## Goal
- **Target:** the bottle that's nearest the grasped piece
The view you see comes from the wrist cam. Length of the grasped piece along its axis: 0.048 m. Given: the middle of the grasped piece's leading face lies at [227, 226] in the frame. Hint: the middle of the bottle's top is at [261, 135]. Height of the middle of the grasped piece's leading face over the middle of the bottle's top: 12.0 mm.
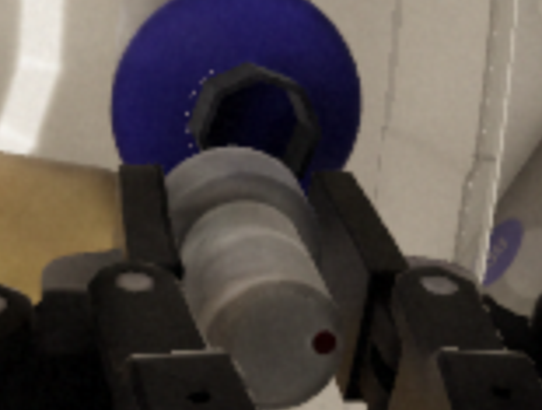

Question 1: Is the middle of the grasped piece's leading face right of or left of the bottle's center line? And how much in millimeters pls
left, 8 mm
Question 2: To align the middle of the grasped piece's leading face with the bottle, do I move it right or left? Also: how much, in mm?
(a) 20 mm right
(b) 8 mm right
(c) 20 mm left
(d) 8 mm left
b
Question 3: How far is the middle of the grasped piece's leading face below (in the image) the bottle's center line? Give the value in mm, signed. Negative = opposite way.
13
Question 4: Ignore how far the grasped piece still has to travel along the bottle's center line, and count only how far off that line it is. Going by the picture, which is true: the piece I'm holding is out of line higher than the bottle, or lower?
lower
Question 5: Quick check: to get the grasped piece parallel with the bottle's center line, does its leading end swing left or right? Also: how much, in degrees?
left, 1°
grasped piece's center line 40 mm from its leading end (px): [276, 324]
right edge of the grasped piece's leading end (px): [307, 226]
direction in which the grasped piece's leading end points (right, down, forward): [0.02, -0.30, 0.95]
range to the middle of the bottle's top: 18.6 cm
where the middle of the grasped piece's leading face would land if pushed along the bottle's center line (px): [215, 205]
